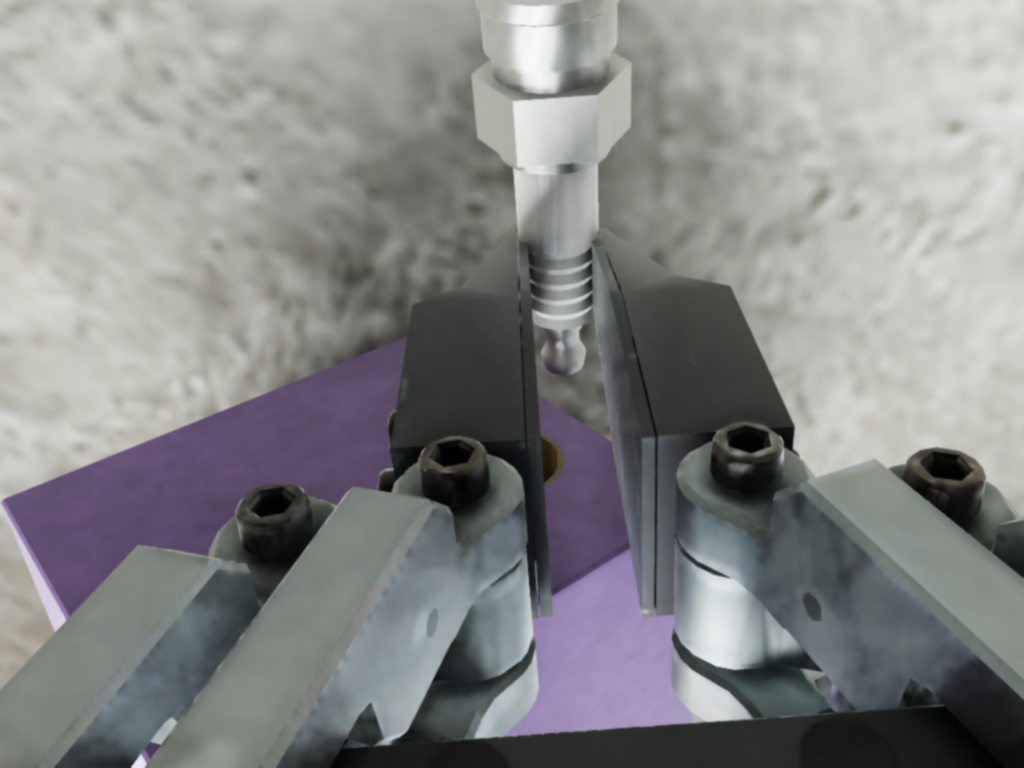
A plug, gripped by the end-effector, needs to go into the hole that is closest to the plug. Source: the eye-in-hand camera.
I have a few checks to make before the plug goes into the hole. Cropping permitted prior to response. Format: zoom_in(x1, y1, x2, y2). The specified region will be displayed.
zoom_in(270, 20, 820, 570)
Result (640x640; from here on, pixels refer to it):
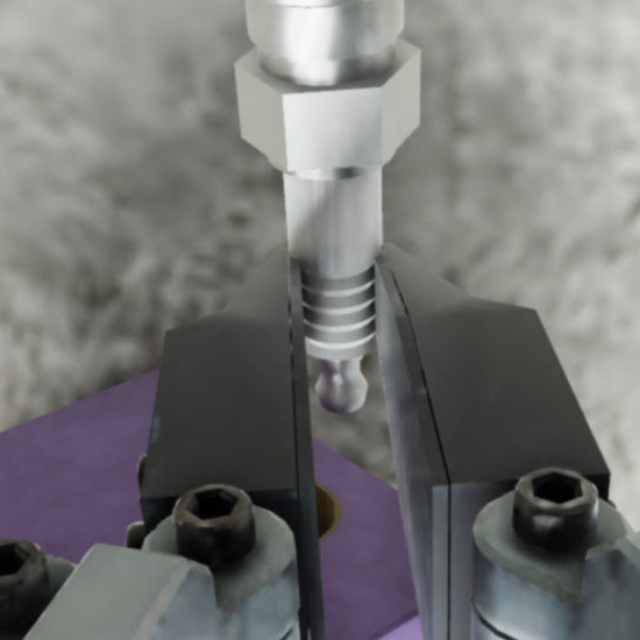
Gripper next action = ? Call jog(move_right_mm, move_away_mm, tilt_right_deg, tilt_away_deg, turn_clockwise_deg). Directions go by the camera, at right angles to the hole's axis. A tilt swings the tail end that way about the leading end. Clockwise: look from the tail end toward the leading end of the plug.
jog(-9.3, -2.0, 1, 9, 0)
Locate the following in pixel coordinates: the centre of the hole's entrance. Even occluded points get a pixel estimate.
(274, 513)
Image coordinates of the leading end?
(342, 399)
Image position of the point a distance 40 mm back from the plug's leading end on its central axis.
(328, 94)
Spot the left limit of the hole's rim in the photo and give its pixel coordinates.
(212, 516)
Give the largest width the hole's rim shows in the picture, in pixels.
124 px
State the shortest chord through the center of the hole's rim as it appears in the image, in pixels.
73 px
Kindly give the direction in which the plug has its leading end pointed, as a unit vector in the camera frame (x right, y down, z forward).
[0.07, 0.76, 0.65]
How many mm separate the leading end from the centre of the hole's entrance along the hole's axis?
15 mm
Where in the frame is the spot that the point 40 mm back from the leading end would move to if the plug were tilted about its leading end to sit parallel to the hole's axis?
(332, 72)
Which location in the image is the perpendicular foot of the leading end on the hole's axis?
(267, 411)
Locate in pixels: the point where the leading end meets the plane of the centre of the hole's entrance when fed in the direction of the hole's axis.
(345, 500)
